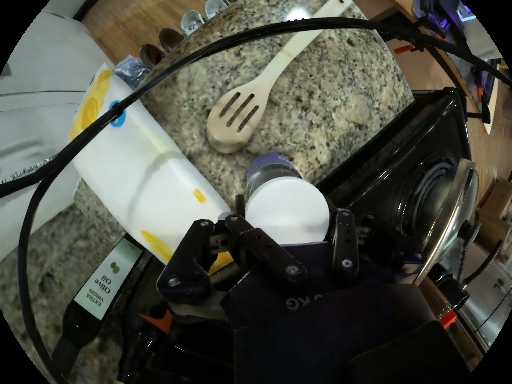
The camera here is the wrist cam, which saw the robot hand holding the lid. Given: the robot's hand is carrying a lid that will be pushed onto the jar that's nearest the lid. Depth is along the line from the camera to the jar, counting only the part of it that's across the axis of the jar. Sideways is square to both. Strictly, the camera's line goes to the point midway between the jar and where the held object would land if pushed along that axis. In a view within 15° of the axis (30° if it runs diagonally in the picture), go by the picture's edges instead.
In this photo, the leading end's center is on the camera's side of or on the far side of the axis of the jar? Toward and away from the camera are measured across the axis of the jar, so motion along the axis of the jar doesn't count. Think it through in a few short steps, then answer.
Leading end at (285, 219), jar at (278, 199)
Gap along the axis ≈ 45.1 mm
Pushed straight on, it lands at (277, 196)
Its miss has a component of 3.7 px towards the camera
Scale that way ≈ 0.92 px/mm
Offset = 3.7 / 0.92 = 4.0 mm
Answer: Camera's side

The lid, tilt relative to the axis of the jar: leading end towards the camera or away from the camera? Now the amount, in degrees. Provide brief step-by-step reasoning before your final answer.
Leading end at (285, 219)
10 mm back along its center line: (288, 223)
If it were straight, that would be at (288, 226)
The difference has a component of 2.0 px towards the camera
At about 1.14 px/mm, that's 2.0 / 1.14 = 1.8 mm
Its rear end leans asin(1.8 / 10) = 10° that way, so its leading end points away from the camera
Answer: Away, 10°

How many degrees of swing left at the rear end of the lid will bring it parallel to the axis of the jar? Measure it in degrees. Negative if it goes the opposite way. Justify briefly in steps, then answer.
Leading end at (285, 219)
10 mm back along its center line: (288, 223)
If it were straight, that would be at (288, 226)
The difference has a component of 1.3 px right
At about 1.38 px/mm, that's 1.3 / 1.38 = 0.9 mm
Its rear end leans asin(0.9 / 10) = 5° that way, so its leading end points left
Answer: 5

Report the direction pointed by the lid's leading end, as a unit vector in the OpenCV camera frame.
[-0.07, -0.18, 0.98]

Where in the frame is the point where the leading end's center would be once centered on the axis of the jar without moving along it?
(287, 223)

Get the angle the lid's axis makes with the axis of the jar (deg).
11°
